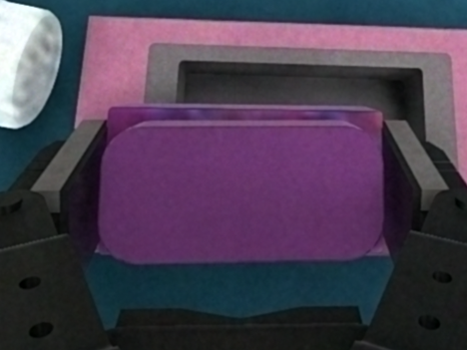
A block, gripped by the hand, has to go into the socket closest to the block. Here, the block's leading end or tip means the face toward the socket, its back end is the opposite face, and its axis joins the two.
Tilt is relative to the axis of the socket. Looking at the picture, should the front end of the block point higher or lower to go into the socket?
lower
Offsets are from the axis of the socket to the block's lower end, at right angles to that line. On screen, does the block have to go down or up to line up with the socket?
Up
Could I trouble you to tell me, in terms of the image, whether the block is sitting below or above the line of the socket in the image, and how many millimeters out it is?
Below, 9.0 mm
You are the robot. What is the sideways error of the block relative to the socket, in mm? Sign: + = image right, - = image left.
-14.3 mm
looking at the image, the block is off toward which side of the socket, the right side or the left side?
the left side
